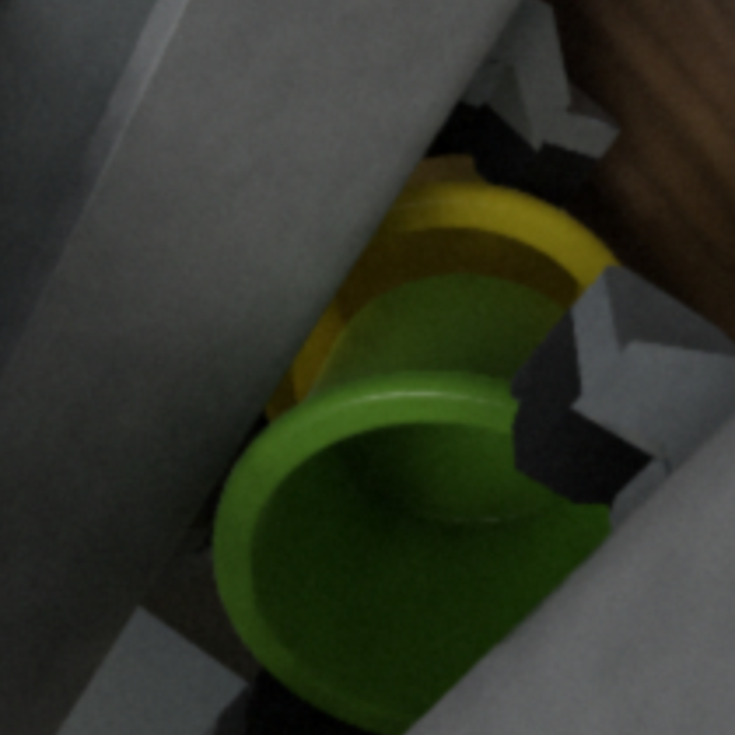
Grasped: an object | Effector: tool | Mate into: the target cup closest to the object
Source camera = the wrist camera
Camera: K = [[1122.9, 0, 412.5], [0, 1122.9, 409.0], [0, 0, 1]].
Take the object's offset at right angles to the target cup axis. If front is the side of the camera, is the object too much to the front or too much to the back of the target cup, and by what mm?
Too much to the back, 1.1 mm.
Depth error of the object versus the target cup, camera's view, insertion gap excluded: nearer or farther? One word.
farther
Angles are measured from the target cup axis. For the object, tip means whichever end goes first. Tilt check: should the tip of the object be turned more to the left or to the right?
left
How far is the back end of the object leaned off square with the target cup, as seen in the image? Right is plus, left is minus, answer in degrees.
-3°
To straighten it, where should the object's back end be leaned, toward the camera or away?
It should be leaned toward the camera.
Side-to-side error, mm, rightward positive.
1.9 mm
